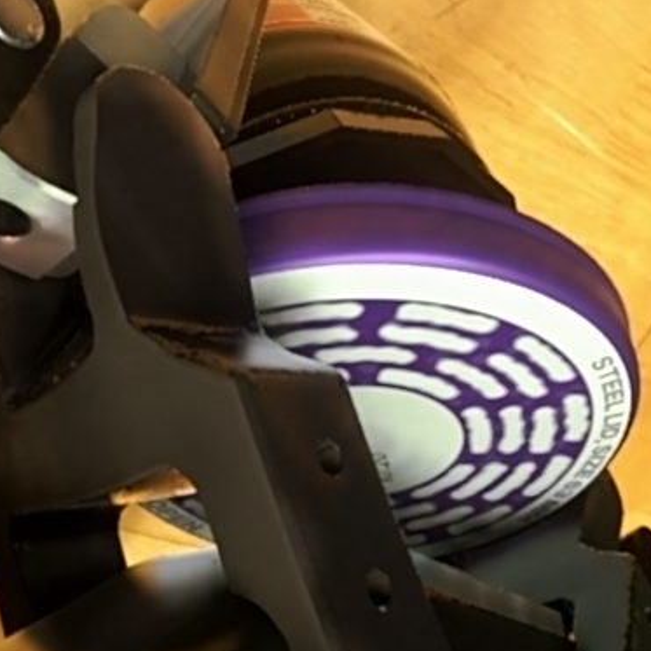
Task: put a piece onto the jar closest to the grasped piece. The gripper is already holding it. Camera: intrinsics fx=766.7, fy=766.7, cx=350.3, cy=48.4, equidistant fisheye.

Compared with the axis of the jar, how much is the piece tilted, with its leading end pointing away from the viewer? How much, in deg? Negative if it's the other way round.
-7
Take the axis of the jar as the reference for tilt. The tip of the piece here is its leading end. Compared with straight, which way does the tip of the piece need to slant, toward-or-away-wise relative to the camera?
Away from the camera
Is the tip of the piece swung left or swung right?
It's swung right.
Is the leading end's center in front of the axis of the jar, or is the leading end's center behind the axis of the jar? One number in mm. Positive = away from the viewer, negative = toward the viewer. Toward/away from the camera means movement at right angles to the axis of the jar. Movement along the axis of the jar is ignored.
-5
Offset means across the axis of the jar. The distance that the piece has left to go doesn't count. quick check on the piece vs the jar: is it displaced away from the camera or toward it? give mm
toward the camera, 5 mm
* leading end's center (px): (357, 396)
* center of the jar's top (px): (348, 314)
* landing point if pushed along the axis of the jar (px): (313, 299)
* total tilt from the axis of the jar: 19°
